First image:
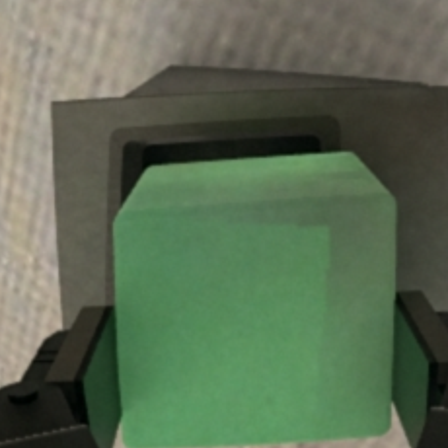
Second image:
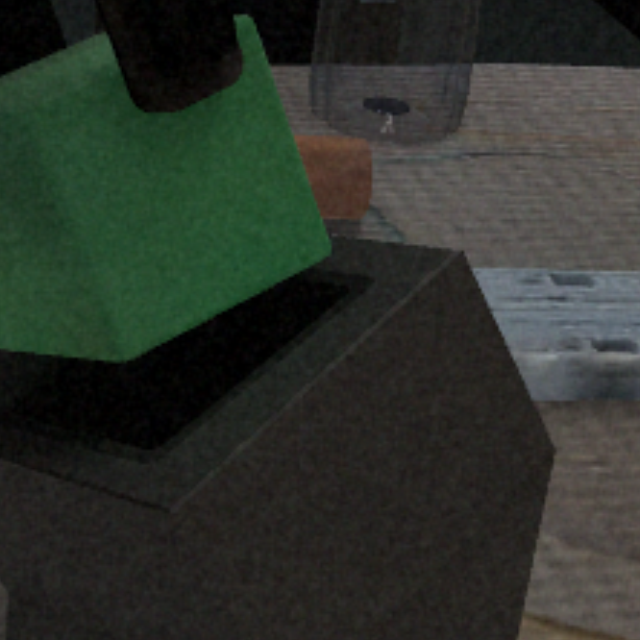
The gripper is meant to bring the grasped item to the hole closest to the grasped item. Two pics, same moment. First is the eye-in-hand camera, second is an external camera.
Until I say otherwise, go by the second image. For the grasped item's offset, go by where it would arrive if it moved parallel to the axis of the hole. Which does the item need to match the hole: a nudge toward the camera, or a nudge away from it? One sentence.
It needs a nudge toward the camera.
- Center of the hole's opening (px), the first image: (219, 233)
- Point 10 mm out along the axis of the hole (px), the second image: (153, 311)
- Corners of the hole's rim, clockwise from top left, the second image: (7, 412), (188, 261), (353, 286), (161, 457)
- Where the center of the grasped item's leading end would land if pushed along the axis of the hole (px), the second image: (174, 330)
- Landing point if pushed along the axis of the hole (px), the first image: (249, 254)
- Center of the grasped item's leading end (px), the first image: (248, 257)
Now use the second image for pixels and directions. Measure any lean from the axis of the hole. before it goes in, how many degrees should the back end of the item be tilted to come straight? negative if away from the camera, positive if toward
+8.2°
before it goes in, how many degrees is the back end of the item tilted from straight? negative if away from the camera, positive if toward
-8.2°
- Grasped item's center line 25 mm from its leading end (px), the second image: (115, 188)
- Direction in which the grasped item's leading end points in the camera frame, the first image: [-0.04, -0.29, 0.96]
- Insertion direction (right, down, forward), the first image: [0.03, -0.10, 0.99]
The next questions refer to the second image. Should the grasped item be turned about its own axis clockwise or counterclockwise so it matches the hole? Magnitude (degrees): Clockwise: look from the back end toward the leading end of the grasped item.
0.7 degrees clockwise
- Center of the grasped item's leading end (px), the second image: (159, 303)
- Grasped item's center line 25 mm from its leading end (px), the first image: (250, 290)
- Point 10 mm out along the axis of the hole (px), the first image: (215, 236)
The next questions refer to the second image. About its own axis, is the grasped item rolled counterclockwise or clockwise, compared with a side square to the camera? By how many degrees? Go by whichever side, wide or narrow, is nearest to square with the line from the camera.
29.0 degrees counterclockwise
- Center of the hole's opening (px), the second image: (176, 351)
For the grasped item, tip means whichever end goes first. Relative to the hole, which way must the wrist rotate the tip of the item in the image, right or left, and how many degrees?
Right, 8.7 degrees
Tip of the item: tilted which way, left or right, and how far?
8.7° to the left
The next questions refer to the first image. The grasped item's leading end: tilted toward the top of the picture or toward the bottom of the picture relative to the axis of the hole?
Up
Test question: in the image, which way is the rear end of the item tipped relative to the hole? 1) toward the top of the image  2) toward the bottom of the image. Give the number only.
2
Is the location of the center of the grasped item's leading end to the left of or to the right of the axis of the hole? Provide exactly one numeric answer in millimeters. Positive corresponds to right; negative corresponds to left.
8.0
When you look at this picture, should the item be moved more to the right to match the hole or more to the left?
left
